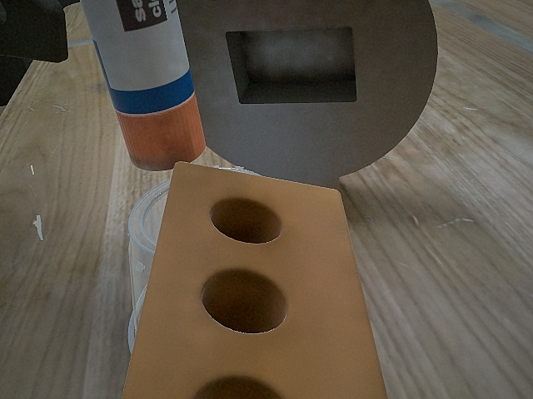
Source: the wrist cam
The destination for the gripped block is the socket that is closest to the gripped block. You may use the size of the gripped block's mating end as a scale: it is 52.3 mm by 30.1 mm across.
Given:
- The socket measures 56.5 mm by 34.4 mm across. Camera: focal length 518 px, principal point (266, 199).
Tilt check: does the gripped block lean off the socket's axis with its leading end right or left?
Left
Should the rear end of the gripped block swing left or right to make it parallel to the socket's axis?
Left
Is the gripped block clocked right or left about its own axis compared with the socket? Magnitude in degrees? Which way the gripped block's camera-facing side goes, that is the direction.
Right, 19°
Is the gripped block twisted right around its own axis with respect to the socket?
Yes
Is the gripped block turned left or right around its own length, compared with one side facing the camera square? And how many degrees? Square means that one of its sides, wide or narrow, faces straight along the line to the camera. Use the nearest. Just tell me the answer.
Right, 11°
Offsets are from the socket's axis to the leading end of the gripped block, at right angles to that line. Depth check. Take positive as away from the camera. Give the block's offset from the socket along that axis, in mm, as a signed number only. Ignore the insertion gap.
+11.0
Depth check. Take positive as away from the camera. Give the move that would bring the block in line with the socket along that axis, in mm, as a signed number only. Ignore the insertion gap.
-11.0
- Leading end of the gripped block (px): (252, 213)
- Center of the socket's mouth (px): (292, 67)
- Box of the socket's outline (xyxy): [225, 25, 356, 104]
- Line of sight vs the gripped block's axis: 38°
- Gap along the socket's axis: 91.9 mm
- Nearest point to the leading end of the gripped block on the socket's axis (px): (252, 183)
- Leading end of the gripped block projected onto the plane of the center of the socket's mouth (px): (290, 91)
